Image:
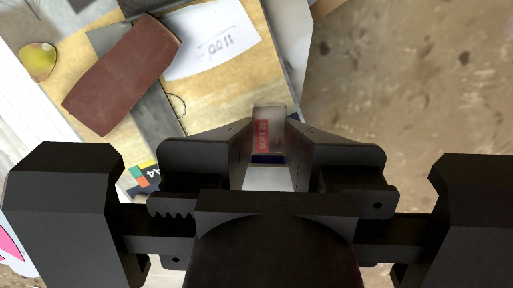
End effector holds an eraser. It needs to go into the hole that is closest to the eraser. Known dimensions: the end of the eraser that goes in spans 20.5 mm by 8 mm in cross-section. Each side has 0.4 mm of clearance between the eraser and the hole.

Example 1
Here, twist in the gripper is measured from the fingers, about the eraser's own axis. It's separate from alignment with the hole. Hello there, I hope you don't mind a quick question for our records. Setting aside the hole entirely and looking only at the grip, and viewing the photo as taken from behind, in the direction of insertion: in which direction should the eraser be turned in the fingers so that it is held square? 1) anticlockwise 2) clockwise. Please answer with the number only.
2

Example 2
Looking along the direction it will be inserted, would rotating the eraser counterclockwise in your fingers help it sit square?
No

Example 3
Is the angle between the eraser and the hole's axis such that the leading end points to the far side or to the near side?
near side

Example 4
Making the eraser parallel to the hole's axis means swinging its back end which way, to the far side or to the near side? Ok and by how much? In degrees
near side, 5.1°

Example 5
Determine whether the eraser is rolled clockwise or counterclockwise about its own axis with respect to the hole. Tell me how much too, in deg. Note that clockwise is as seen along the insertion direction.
counterclockwise, 6.9°

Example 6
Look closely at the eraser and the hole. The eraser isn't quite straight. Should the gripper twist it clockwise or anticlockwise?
clockwise

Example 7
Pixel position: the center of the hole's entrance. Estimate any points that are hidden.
(267, 159)

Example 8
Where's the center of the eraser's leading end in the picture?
(267, 150)

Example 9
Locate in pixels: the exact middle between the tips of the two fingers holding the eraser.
(271, 122)

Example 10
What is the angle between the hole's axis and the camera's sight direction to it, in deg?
56.2°

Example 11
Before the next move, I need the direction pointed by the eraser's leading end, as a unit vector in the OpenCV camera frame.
[-0.02, 0.90, 0.44]

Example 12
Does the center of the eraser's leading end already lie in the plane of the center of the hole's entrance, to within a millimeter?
no

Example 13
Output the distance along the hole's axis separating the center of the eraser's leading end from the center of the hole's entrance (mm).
7 mm

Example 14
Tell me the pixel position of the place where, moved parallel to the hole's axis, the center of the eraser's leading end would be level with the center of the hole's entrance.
(267, 159)
